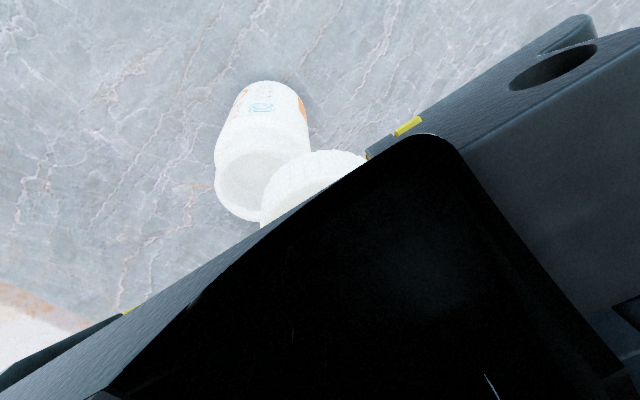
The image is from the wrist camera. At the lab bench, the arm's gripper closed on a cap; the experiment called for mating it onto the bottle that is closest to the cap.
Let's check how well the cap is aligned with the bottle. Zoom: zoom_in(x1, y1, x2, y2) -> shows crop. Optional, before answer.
zoom_in(140, 20, 480, 360)
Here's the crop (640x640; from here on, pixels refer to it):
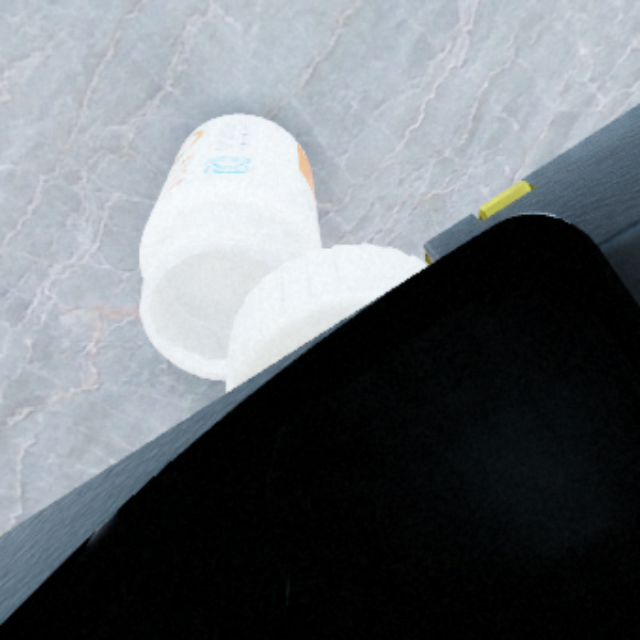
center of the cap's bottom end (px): (349,350)
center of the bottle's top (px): (226,317)
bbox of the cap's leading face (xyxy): [229, 244, 465, 434]
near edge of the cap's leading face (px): (356,243)
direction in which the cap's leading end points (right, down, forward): [-0.10, -0.58, 0.81]
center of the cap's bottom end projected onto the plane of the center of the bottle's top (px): (337,283)
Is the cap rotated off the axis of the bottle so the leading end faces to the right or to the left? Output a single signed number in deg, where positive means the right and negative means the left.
-0.5
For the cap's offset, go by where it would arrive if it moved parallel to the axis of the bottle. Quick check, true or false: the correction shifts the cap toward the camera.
False
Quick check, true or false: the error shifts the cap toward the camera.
True
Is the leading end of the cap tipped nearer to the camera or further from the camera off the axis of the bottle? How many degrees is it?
nearer, 0.3°
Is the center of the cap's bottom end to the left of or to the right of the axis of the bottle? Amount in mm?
right, 24 mm
